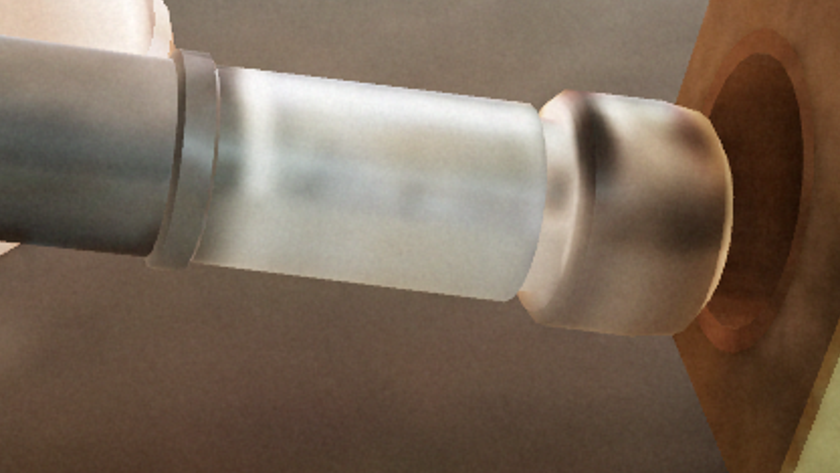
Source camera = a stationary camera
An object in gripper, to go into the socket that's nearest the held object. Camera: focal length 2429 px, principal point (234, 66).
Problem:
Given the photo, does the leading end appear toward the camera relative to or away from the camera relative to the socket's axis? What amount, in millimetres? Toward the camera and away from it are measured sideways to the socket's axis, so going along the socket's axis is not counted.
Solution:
Away, 1.9 mm
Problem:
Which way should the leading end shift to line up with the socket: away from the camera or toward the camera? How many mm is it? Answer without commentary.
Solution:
Toward, 1.9 mm
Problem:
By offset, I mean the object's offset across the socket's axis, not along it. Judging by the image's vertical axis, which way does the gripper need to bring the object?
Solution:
Up
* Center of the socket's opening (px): (744, 189)
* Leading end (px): (697, 224)
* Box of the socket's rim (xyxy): [691, 52, 803, 329]
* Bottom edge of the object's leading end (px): (684, 337)
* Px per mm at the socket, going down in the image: 17.6
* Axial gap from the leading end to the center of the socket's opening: 1.8 mm
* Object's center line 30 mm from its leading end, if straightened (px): (186, 162)
